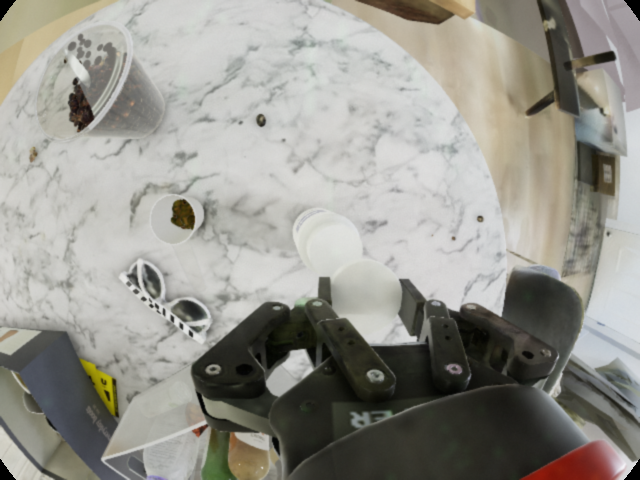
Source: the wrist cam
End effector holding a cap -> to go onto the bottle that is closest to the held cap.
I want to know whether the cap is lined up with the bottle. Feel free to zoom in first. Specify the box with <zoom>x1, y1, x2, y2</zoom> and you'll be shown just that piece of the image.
<zoom>260, 180, 420, 340</zoom>
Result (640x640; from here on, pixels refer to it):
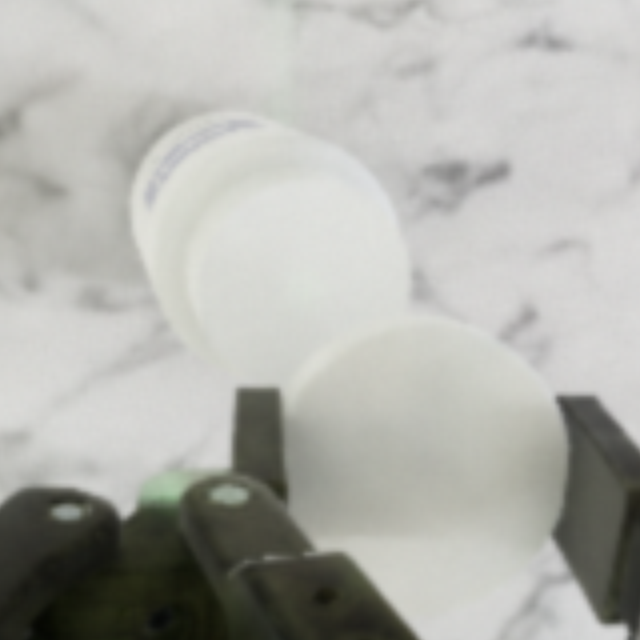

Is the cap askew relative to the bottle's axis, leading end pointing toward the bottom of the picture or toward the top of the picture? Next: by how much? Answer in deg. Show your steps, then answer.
Leading end at [410, 456]
10 mm back along its center line: [420, 472]
If it were straight, that would be at [430, 481]
The difference has a component of 8.9 px toward the top of the picture
At about 5.92 px/mm, that's 8.9 / 5.92 = 1.5 mm
Its rear end leans asin(1.5 / 10) = 9° that way, so its leading end points toward the bottom of the picture
Answer: 9° down

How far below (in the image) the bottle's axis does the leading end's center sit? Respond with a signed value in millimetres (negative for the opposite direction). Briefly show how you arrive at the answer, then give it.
Leading end at [410, 456], bottle at [306, 287]
Gap along the axis ≈ 34.1 mm
Pushed straight on, it lands at [353, 389]
Its miss has a component of 104.5 px toward the bottom of the picture
Scale that way ≈ 5.09 px/mm
Offset = 104.5 / 5.09 = 20.5 mm
Answer: +20.5
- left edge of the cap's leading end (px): [265, 462]
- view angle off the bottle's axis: 19°
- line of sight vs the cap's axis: 17°
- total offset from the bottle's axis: 22.6 mm
